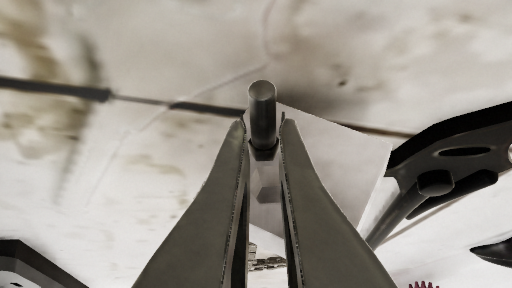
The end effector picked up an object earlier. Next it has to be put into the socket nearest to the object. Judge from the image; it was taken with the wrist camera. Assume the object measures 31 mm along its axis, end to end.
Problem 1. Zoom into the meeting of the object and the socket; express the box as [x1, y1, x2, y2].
[180, 50, 380, 250]
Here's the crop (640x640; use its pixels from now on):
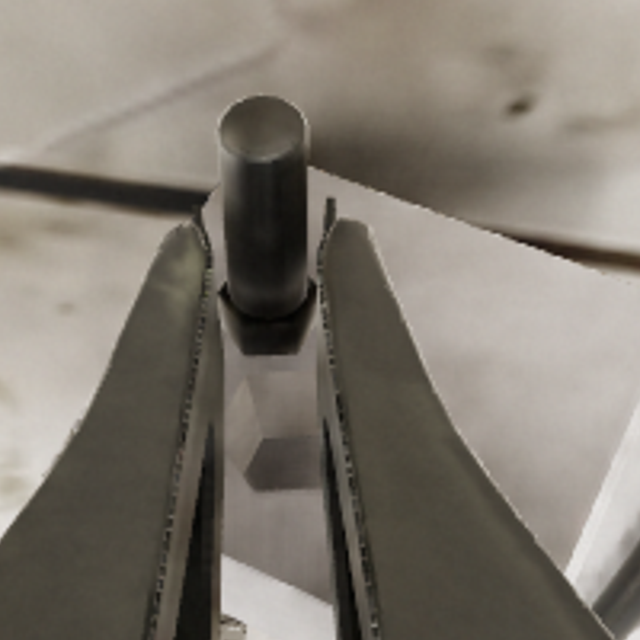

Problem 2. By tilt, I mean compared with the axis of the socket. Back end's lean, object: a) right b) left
a

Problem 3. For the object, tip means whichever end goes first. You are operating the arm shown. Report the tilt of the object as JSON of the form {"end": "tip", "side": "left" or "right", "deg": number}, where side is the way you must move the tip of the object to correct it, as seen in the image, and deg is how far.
{"end": "tip", "side": "right", "deg": 6}

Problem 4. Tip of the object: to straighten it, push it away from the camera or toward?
Away

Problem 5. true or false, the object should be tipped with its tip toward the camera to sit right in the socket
false

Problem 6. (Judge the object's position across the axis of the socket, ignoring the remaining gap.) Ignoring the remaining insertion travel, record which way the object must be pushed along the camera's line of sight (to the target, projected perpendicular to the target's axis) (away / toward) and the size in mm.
Toward, 6.1 mm

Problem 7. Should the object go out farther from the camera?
No
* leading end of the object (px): (269, 322)
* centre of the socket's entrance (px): (288, 429)
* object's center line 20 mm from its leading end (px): (264, 204)
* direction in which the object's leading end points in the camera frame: [0.04, 0.59, 0.81]
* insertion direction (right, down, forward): [0.12, 0.48, 0.87]
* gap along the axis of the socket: 14.9 mm
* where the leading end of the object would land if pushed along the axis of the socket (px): (282, 382)
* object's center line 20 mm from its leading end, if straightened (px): (247, 226)
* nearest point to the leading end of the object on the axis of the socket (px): (275, 372)
